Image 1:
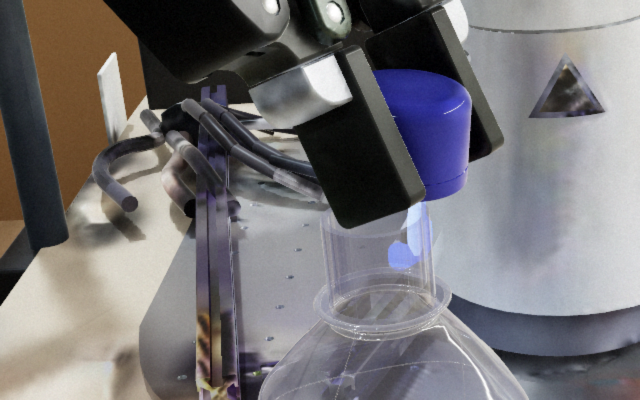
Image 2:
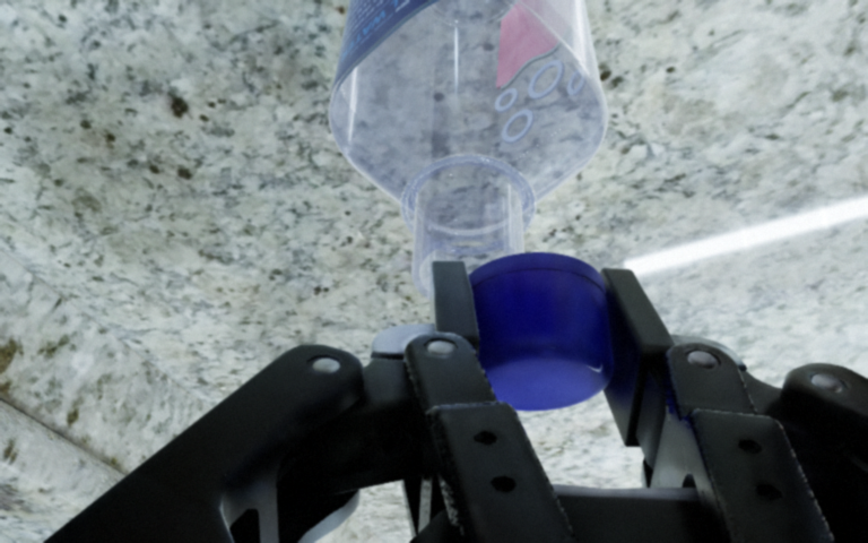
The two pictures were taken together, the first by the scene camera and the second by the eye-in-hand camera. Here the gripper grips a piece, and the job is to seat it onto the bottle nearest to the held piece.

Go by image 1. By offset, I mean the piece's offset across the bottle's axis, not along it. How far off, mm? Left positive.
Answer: -7 mm

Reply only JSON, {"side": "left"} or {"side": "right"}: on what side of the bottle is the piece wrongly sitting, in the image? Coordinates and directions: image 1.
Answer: {"side": "right"}

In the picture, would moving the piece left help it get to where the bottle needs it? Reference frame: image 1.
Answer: Yes

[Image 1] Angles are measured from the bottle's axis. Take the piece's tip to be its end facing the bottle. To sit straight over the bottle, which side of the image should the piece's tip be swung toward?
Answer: Right

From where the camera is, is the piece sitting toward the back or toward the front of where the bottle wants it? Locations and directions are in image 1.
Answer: back

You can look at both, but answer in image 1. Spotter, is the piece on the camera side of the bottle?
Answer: No

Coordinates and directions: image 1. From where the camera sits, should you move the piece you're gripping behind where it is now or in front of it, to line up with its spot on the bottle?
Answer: In front

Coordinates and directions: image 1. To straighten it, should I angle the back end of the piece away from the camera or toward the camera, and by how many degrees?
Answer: Away from the camera, 3 degrees

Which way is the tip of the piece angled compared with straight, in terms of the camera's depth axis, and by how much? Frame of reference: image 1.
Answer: Away from the camera, 3°

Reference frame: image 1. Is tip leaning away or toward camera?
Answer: away
